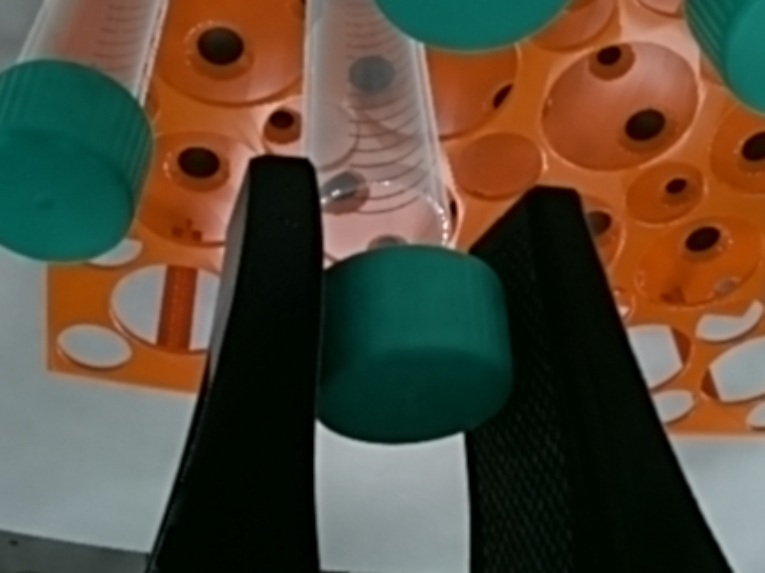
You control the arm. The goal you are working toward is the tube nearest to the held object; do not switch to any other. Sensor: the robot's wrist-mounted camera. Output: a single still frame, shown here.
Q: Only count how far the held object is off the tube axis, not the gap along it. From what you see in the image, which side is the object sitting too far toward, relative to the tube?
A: The right

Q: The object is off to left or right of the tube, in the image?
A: Right

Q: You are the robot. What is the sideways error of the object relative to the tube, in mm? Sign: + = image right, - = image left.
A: +2 mm

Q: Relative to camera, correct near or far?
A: Near

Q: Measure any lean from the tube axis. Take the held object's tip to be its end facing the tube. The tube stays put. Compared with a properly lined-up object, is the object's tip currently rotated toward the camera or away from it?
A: The tip is rotated 6° toward the camera.

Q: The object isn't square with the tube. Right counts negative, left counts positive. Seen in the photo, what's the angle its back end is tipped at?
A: -2°
